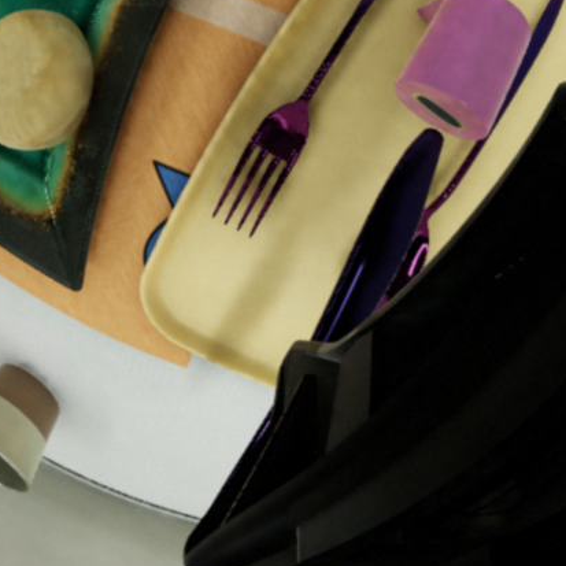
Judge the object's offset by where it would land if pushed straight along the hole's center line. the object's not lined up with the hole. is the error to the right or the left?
to the right
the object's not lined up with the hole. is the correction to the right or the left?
to the left
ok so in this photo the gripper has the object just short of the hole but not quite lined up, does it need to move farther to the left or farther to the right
farther to the left
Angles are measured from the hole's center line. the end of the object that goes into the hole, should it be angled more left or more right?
right
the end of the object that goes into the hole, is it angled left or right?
left
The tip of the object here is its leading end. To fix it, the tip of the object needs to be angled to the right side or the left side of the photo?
It needs to be angled to the right side.
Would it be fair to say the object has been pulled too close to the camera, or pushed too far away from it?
pulled
